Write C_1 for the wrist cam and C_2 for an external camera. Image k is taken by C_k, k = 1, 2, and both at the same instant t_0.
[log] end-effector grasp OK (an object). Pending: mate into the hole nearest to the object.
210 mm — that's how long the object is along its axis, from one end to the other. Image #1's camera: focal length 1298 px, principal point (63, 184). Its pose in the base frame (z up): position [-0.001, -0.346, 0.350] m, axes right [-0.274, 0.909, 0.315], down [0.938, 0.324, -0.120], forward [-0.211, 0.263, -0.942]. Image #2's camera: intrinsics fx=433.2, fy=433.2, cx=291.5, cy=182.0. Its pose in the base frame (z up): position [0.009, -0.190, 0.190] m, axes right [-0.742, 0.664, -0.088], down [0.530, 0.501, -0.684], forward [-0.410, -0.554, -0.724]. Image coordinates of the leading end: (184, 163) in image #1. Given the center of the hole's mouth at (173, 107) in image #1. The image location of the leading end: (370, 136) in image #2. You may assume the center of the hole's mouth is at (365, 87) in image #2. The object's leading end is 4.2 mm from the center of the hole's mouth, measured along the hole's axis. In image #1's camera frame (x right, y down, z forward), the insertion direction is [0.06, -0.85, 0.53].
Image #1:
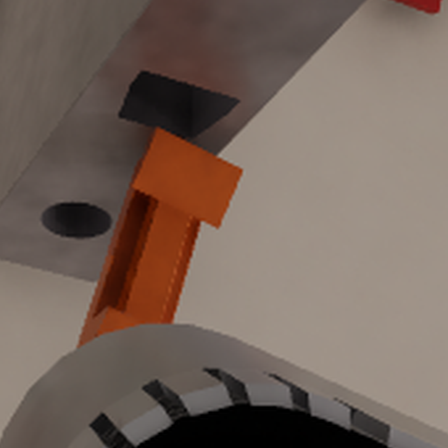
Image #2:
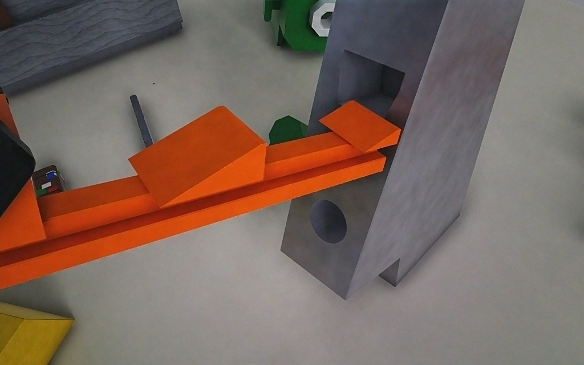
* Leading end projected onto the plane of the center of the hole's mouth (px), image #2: (377, 134)
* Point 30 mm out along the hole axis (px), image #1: (170, 236)
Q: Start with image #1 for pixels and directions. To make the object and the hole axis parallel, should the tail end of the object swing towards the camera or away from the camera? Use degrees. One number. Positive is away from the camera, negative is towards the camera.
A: 1.1
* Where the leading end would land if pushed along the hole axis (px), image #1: (184, 146)
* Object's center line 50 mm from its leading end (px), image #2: (218, 174)
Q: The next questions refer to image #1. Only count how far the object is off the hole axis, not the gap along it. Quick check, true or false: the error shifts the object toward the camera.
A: False
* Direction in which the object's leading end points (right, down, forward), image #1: [0.29, -0.81, 0.51]
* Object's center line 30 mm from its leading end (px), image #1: (147, 286)
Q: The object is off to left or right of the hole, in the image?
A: Right
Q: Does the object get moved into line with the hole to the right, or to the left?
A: left
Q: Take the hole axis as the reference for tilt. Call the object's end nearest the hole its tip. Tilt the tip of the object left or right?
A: Left
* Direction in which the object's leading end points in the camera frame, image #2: [0.82, -0.23, 0.53]
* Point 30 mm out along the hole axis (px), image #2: (300, 101)
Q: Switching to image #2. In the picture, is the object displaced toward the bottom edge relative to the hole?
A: Yes
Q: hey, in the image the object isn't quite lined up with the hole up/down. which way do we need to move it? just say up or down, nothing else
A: up
